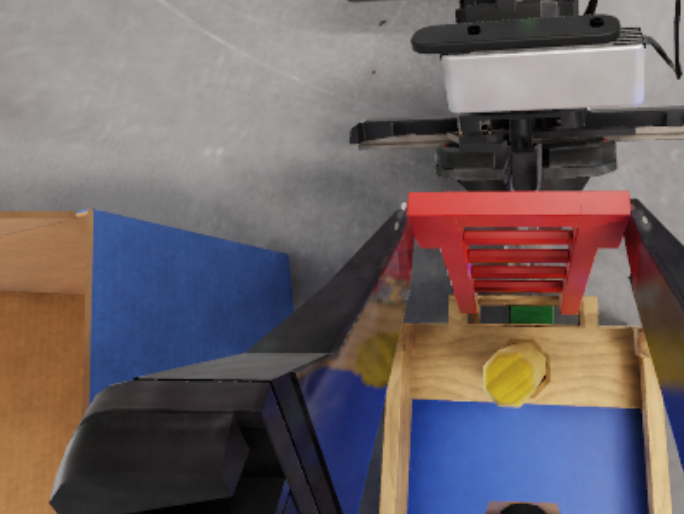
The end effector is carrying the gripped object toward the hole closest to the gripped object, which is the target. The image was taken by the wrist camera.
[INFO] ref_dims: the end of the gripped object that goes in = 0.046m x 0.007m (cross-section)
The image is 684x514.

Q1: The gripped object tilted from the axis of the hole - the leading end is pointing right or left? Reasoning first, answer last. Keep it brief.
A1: Leading end at (518, 308)
50 mm back along its center line: (518, 267)
If it were straight, that would be at (504, 305)
The difference has a component of 14.0 px right
At about 3.04 px/mm, that's 14.0 / 3.04 = 4.6 mm
Its tail end leans asin(4.6 / 50) = 5° that way, so its leading end points left
Answer: Left
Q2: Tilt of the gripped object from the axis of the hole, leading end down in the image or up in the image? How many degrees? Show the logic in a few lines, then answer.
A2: Leading end at (518, 308)
50 mm back along its center line: (518, 267)
If it were straight, that would be at (504, 305)
The difference has a component of 38.1 px up in the image
At about 3.17 px/mm, that's 38.1 / 3.17 = 12.0 mm
Its tail end leans asin(12.0 / 50) = 14° that way, so its leading end points down in the image
Answer: 14° down
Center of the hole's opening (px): (521, 313)
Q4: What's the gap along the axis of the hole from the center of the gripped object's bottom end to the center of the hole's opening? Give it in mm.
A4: Can't tell exactly from nearly end-on: about 0 to 23 mm. A look from the side would help.
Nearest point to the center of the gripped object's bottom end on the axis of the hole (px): (519, 312)
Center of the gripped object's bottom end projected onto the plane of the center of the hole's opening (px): (520, 308)
